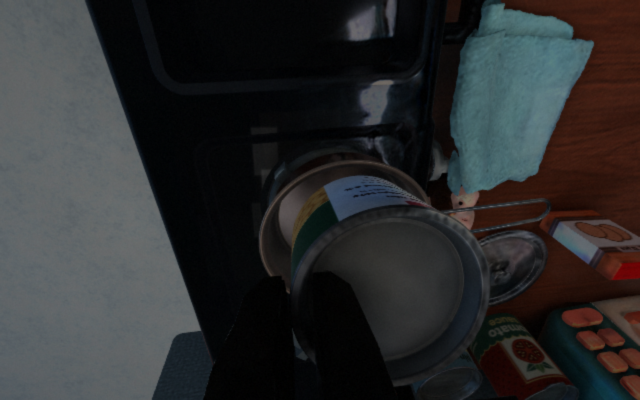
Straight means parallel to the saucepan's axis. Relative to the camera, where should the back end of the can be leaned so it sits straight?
Away from the camera

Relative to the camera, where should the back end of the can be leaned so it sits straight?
Away from the camera

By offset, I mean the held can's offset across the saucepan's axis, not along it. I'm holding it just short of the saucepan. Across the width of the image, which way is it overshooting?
To the right.

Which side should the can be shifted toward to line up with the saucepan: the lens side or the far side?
the far side

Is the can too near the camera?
Yes
